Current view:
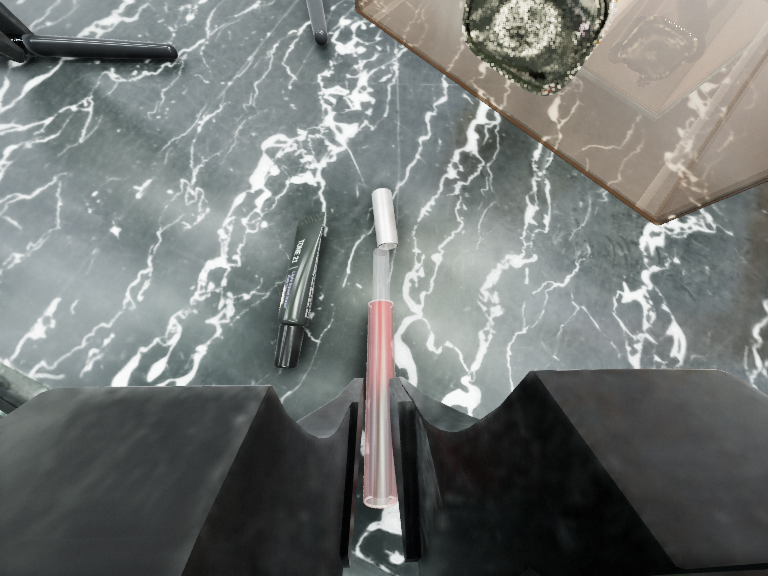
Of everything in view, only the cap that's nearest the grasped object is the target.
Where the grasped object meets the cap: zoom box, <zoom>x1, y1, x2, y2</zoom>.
<zoom>330, 200, 430, 300</zoom>
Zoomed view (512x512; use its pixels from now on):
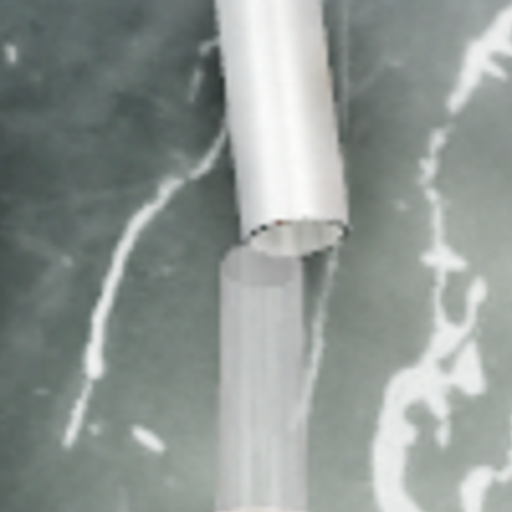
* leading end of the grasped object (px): [262, 266]
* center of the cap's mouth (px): [296, 238]
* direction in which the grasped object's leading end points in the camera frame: [0.00, -0.90, 0.43]
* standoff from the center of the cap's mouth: 4.0 mm
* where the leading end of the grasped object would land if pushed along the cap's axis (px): [259, 237]

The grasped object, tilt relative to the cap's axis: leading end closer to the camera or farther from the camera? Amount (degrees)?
14 degrees farther

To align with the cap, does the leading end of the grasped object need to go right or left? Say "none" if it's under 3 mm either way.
right

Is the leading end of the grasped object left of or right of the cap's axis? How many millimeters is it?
4.8 mm left

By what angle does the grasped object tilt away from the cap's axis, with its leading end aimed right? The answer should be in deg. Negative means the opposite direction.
5

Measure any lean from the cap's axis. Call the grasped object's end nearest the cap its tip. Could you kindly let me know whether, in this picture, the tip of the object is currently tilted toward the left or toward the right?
The tip is tilted toward the right.
